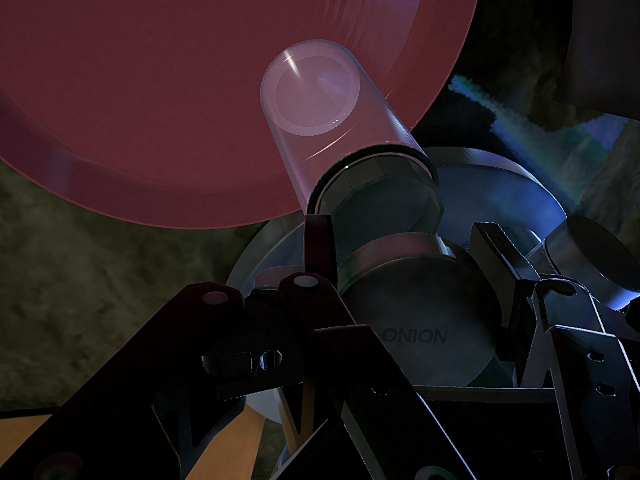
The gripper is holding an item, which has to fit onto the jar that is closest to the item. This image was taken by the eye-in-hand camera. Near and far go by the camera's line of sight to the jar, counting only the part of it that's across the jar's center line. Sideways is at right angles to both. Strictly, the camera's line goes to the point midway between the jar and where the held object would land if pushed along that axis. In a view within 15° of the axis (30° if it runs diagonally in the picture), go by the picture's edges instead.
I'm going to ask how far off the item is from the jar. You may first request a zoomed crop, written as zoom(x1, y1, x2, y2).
zoom(200, 90, 550, 440)
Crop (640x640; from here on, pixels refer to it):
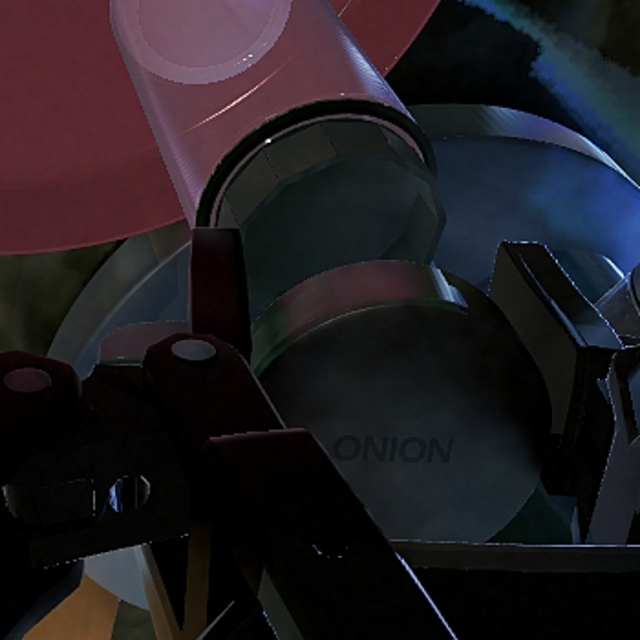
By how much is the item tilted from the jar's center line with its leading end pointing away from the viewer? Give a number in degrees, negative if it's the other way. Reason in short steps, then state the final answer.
If it were straight, the item would be seen about 53° from end-on
It's seen about 32° from end-on
Its tail end leans 53 - 32 = 21° toward the viewer, so its leading end points away from the viewer
=> 21
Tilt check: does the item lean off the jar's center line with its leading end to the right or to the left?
Right
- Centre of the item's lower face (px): [375, 398]
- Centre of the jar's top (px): [339, 246]
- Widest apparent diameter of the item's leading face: 305 px
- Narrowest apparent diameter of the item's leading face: 259 px
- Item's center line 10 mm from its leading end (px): [388, 436]
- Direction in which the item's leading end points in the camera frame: [-0.04, -0.41, 0.91]
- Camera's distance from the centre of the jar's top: 17.9 cm
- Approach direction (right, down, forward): [-0.26, -0.64, 0.72]
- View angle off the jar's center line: 45°
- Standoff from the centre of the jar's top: 31.0 mm
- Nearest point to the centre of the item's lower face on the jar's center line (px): [413, 381]
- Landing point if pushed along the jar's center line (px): [305, 261]
